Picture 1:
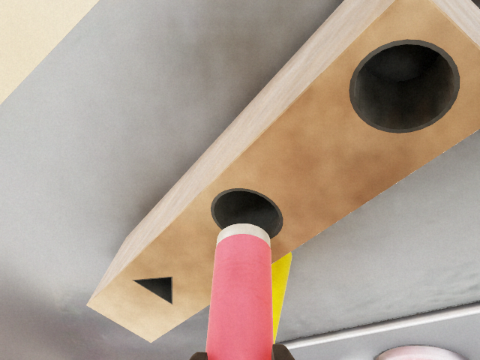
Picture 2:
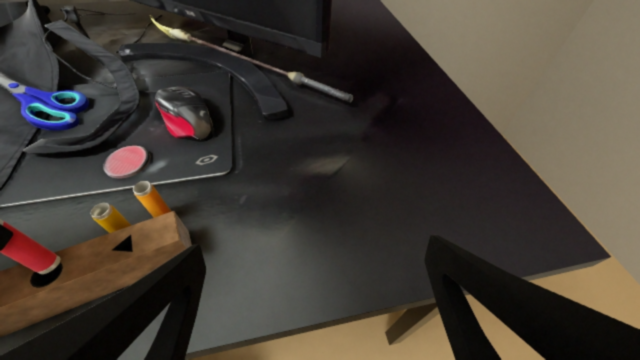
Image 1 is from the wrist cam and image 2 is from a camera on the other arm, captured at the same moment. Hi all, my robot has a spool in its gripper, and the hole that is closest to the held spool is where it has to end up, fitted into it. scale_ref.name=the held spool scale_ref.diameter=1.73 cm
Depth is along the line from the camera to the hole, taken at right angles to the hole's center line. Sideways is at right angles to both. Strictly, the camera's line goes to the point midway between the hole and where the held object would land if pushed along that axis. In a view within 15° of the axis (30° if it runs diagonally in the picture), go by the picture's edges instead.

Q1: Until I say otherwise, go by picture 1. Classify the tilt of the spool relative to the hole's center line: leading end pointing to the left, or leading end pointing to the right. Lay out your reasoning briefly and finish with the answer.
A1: Leading end at (243, 240)
30 mm back along its center line: (240, 326)
If it were straight, that would be at (217, 322)
The difference has a component of 23.2 px to the right
At about 3.74 px/mm, that's 23.2 / 3.74 = 6.2 mm
Its back end leans asin(6.2 / 30) = 12° that way, so its leading end points to the left
=> Left
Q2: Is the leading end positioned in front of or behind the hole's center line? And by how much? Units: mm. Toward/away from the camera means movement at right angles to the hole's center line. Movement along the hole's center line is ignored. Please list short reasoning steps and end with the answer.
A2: Picture 1: leading end at (243, 240), hole at (246, 216)
Picture 2: leading end at (50, 265), hole at (46, 273)
Let g be the gap along the axis, d the offset away from picture 1's camera, and s the offset to the right in picture 1
s ≈ 1.5 mm
In picture 1 it looks 7.5 mm out along the axis: 0.73 g + 0.68 d - 0.01 s = 7.5
In picture 2 it looks -6.4 mm across the axis (down is positive): -0.95 d - 0.32 s = -6.4
Solving: g = 4.5 mm, d = 6.2 mm
=> Behind, 6.2 mm
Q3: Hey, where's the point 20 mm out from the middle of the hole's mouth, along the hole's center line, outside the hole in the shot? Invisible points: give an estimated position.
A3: (230, 265)
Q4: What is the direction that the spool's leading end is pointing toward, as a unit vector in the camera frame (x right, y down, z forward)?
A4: [0.03, -0.66, 0.75]
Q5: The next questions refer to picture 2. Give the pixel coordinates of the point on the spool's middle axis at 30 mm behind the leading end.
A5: (18, 246)
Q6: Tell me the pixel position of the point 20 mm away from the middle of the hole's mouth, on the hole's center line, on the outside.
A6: (28, 264)
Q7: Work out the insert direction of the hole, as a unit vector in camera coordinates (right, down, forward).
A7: [-0.02, 0.63, 0.78]
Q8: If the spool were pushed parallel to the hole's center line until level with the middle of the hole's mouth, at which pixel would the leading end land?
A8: (53, 267)
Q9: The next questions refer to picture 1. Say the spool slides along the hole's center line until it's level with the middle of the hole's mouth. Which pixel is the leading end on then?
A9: (246, 230)
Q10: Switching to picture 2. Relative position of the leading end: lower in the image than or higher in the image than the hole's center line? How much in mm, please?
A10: Higher, 6.4 mm
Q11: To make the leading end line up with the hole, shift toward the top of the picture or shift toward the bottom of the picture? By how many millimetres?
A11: Down, 6.4 mm
